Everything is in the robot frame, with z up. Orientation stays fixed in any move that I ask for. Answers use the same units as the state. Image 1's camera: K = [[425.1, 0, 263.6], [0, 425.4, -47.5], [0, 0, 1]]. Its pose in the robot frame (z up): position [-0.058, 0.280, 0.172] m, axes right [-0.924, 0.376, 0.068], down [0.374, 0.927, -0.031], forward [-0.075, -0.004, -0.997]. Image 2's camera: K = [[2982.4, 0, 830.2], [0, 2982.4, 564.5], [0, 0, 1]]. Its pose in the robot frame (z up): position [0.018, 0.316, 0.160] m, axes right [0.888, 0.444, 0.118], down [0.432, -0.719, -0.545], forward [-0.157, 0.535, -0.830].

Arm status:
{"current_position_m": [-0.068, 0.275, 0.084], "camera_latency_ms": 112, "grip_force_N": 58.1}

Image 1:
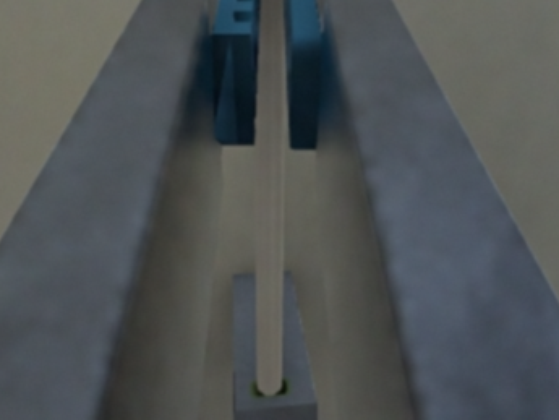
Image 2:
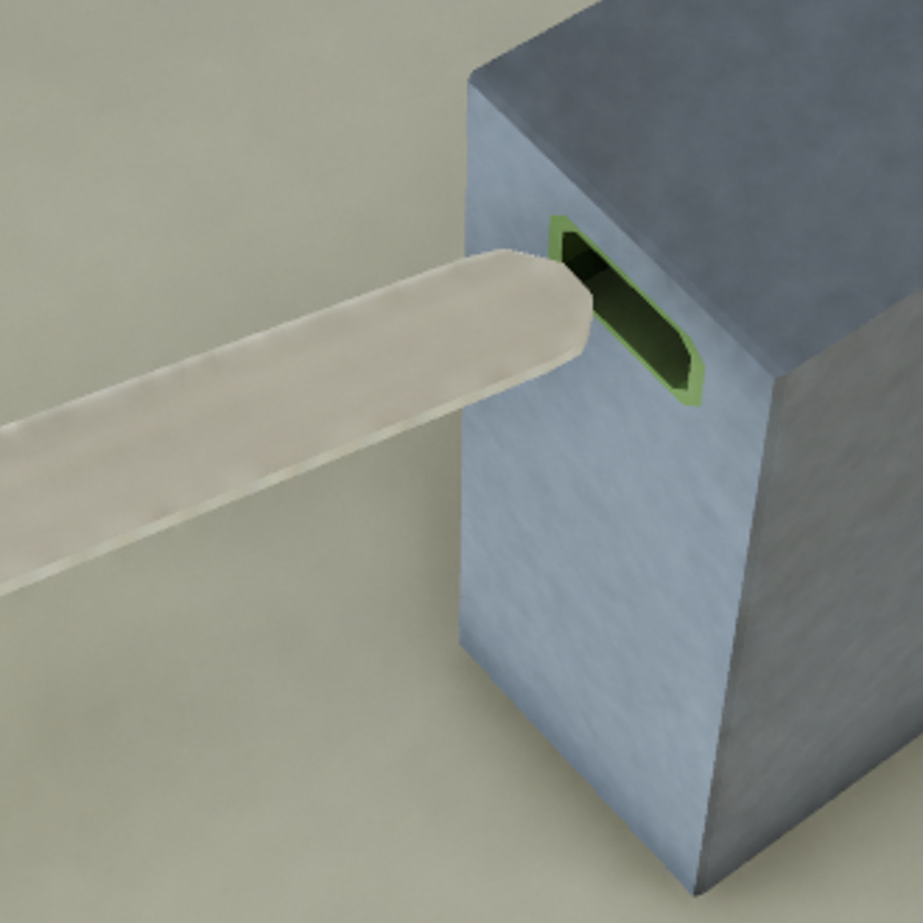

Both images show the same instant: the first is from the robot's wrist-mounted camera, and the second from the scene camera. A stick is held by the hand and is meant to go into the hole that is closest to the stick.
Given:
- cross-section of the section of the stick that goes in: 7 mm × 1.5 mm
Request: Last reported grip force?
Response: 58.1 N
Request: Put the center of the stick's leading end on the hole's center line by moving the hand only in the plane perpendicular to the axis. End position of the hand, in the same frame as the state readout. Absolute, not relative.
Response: [-0.069, 0.275, 0.078]
